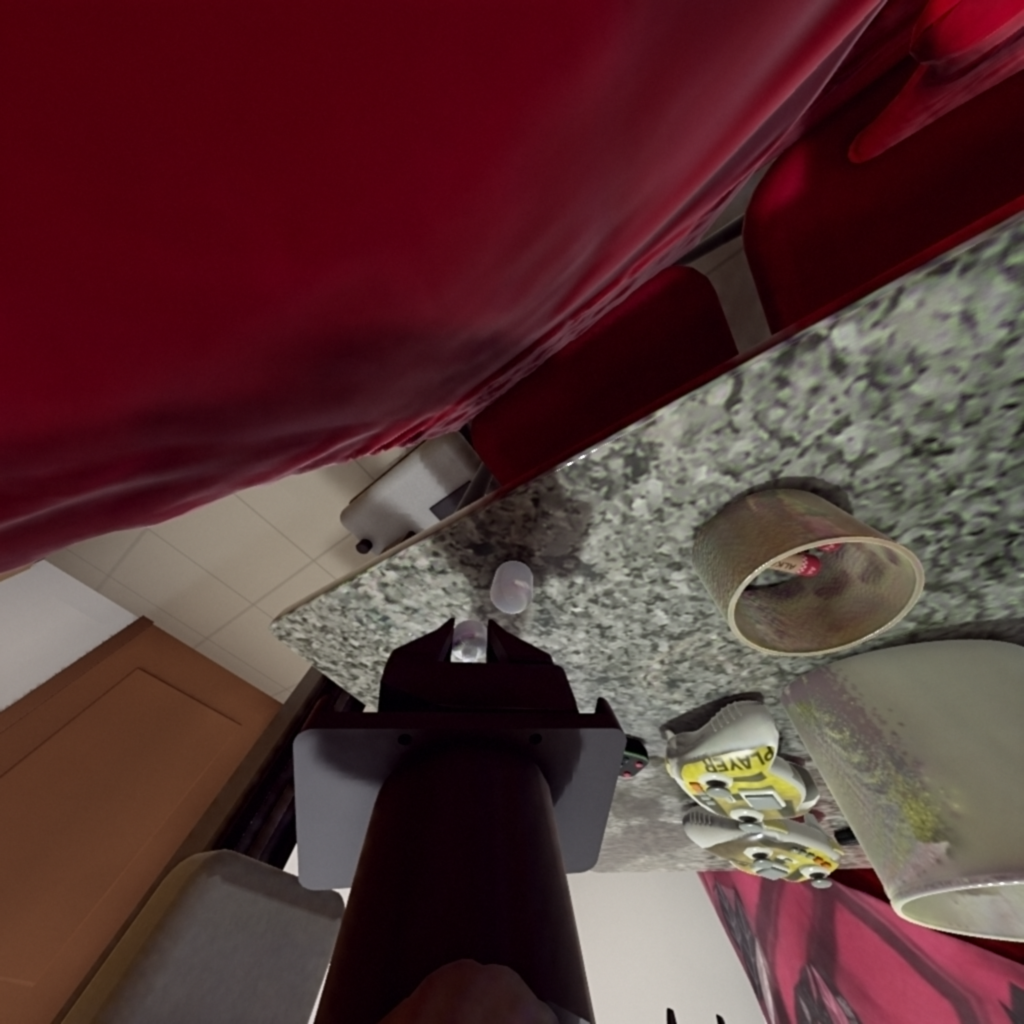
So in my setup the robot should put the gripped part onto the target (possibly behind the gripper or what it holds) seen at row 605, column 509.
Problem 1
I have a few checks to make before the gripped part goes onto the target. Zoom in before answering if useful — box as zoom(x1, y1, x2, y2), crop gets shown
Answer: zoom(390, 550, 530, 690)
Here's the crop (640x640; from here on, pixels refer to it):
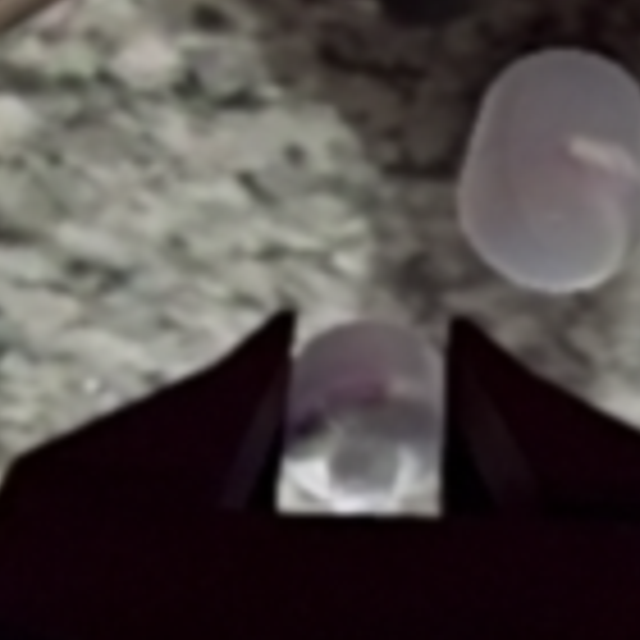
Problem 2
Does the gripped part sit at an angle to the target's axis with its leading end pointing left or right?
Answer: left
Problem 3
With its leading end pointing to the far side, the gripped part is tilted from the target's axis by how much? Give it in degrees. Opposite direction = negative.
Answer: 7.0
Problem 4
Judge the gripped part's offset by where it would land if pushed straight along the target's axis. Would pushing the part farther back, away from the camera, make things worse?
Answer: Yes
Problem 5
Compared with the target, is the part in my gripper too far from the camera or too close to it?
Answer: It's too far from the camera.
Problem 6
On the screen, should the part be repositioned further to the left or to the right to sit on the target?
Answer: It should be repositioned further to the right.
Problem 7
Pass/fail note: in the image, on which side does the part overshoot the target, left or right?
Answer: Left
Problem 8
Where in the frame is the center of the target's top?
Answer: (547,252)
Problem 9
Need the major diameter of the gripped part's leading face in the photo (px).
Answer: 159
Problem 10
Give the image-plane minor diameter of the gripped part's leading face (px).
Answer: 118
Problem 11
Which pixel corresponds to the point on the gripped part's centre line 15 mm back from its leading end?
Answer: (363,461)
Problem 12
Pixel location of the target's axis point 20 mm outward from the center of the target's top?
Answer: (530,365)
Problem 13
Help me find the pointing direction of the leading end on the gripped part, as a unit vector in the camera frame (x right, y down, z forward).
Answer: [-0.09, -0.42, 0.91]
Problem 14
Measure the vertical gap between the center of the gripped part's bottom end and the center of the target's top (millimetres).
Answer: 14
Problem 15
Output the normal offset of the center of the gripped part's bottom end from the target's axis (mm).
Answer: 28
